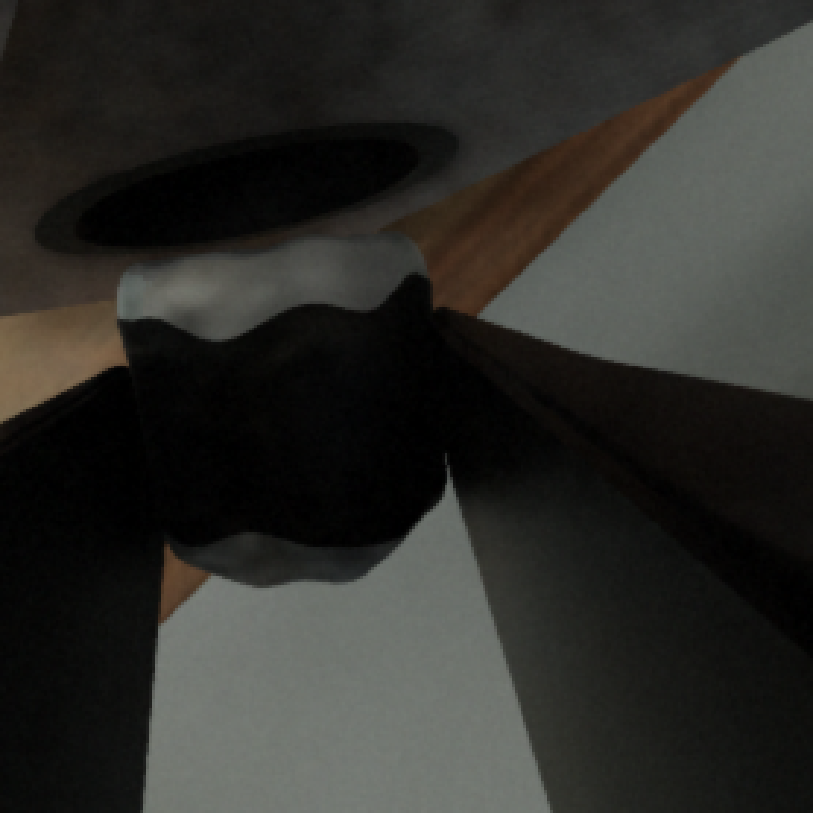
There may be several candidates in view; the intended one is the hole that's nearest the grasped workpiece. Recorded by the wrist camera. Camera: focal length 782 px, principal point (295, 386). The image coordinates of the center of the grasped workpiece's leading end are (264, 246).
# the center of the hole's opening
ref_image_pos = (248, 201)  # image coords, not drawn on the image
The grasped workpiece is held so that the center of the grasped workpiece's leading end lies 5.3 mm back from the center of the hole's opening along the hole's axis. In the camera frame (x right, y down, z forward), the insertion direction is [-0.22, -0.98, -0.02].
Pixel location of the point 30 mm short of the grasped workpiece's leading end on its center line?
(302, 513)
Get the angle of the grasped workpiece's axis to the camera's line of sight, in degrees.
86°
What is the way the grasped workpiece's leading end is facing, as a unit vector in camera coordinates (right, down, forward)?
[-0.14, -0.98, -0.11]
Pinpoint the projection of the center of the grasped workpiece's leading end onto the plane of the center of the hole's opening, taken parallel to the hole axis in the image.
(253, 198)
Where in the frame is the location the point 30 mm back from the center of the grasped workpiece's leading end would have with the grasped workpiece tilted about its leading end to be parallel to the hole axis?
(323, 515)
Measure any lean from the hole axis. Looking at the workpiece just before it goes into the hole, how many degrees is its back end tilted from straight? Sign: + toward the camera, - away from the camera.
-5°
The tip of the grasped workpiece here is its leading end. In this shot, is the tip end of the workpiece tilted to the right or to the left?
It's tilted to the right.
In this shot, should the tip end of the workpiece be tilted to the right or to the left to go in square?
It should be tilted to the left.
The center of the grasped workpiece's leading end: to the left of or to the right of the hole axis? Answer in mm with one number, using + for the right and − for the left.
0.6
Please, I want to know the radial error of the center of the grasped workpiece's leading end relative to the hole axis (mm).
1.0 mm
